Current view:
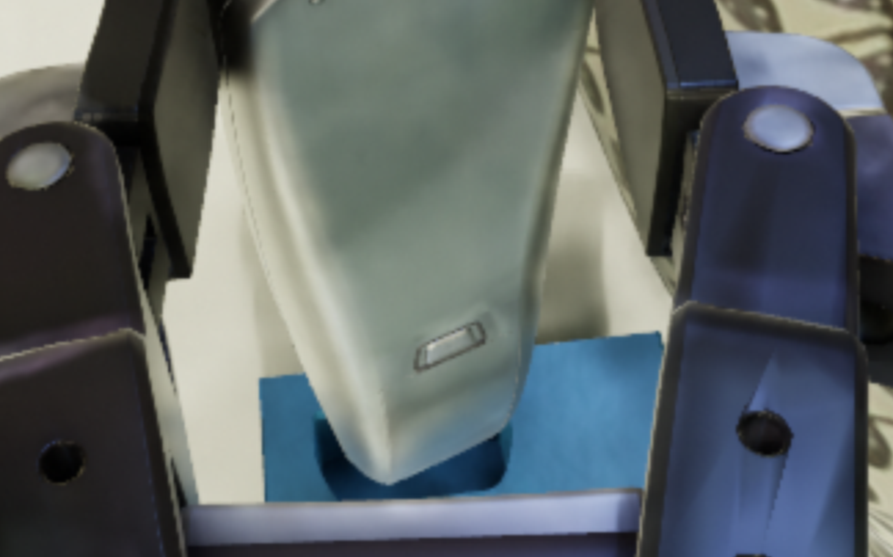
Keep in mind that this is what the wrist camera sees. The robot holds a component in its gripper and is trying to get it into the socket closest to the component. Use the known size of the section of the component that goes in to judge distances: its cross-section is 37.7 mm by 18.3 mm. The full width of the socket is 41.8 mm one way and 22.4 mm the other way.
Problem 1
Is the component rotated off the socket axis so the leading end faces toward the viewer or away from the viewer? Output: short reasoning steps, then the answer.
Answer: If it were straight, the component would be seen about 24° from end-on
It's seen about 19° from end-on
Its back end leans 24 - 19 = 5° toward the viewer, so its leading end points away from the viewer
=> Away
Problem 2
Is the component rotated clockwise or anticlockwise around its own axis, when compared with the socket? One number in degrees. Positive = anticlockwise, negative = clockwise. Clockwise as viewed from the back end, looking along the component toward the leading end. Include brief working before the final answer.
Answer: Across its leading end, its midline runs from (397, 456) to (461, 427)
Matched to the socket, that would run from (394, 446) to (464, 437)
So it's rolled about 17° anticlockwise
=> +17
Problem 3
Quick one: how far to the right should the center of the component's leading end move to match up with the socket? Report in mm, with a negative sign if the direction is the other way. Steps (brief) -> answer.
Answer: Leading end at (429, 441), socket at (414, 445)
Gap along the axis ≈ 3.0 mm
Pushed straight in, it lands at (429, 447)
Its miss has a component of 15.0 px to the right
Scale that way ≈ 4.8 px/mm
Offset = 15.0 / 4.8 = 3.1 mm
=> -3.1
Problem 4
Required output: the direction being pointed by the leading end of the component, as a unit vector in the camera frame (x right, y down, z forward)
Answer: [0.04, 0.59, 0.81]
